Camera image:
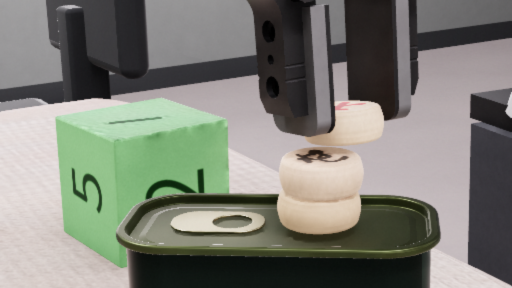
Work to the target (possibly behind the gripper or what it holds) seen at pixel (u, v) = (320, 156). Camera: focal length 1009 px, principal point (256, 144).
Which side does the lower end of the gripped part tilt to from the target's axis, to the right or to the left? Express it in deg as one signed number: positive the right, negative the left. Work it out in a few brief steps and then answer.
Lower end at (343, 139)
10 mm back along its center line: (341, 106)
If it were straight, that would be at (343, 107)
The difference has a component of 1.5 px to the left
At about 3.32 px/mm, that's 1.5 / 3.32 = 0.5 mm
Its rear end leans asin(0.5 / 10) = 3° that way, so its lower end points to the right
Final answer: 3
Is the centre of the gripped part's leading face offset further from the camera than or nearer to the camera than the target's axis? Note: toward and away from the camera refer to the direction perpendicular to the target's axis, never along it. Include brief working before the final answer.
Lower end at (343, 139), target at (320, 156)
Gap along the axis ≈ 1.8 mm
Pushed straight on, it lands at (343, 144)
Its miss has a component of 11.2 px further from the camera
Scale that way ≈ 0.92 px/mm
Offset = 11.2 / 0.92 = 12.2 mm
Final answer: further
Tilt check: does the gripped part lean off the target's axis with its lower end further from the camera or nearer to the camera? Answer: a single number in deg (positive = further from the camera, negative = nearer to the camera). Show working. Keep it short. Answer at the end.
Lower end at (343, 139)
10 mm back along its center line: (341, 106)
If it were straight, that would be at (343, 107)
The difference has a component of 0.6 px further from the camera
At about 0.77 px/mm, that's 0.6 / 0.77 = 0.8 mm
Its rear end leans asin(0.8 / 10) = 5° that way, so its lower end points nearer to the camera
Final answer: -5
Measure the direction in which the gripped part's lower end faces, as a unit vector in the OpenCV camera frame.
[0.07, 0.98, 0.19]
